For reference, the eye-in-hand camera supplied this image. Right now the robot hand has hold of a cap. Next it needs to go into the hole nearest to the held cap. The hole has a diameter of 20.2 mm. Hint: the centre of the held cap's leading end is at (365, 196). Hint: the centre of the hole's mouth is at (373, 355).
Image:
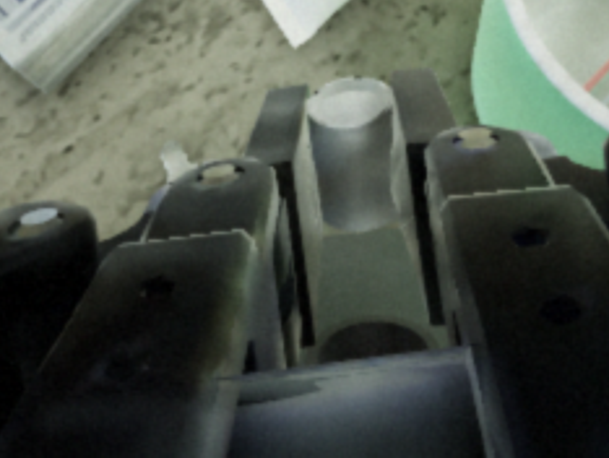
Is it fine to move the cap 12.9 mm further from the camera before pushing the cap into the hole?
Not yet. Swing the cap's back end 4 degrees to the right and 15 degrees further from the camera, pivoting on its leading end. Then make that move, and slide it straight in.
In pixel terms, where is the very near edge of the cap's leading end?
(368, 234)
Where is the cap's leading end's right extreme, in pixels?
(417, 189)
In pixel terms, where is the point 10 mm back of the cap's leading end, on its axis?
(356, 142)
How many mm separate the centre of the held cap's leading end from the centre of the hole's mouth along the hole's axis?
33.2 mm
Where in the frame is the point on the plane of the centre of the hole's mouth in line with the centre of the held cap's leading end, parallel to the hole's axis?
(378, 405)
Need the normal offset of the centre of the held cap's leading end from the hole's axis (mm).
12.9
